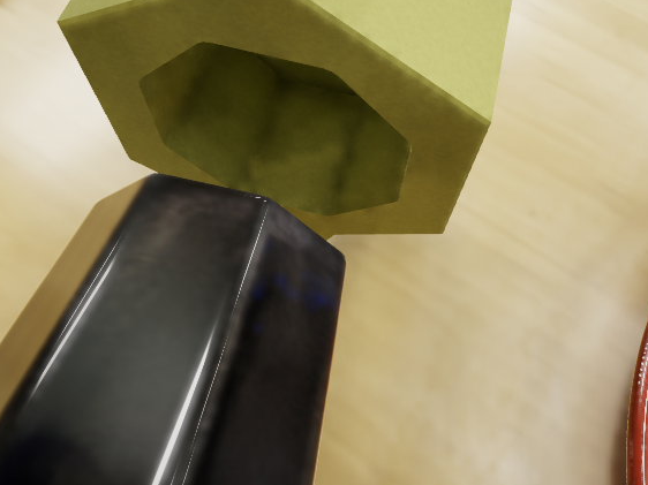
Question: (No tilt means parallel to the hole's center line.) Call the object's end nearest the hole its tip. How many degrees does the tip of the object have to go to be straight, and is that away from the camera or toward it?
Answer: 7°, toward the camera
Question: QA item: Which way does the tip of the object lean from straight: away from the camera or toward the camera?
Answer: The tip leans 7° away from the camera.
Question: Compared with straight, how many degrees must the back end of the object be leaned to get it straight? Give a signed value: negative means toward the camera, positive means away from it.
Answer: +7°
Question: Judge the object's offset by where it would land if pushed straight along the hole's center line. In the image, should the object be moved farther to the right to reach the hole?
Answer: Yes
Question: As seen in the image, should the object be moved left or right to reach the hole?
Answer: Right
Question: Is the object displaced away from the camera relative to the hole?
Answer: Yes
